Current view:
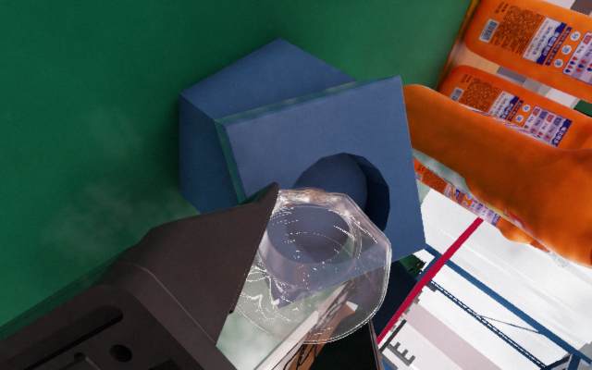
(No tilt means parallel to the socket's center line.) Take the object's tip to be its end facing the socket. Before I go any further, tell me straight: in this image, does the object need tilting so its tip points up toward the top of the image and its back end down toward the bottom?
No
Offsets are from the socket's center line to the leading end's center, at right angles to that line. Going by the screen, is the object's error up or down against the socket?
The error is down on the screen.
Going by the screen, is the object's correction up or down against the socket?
The correction is up on the screen.
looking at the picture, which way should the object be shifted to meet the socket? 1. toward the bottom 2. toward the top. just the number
2
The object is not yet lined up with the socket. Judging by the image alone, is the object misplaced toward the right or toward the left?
Toward the left
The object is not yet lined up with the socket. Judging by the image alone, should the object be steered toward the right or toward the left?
Toward the right
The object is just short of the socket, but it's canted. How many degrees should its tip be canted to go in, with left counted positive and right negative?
+20°
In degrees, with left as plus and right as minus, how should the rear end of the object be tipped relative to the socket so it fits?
-20°
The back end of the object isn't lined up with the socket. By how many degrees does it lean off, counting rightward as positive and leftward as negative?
-20°
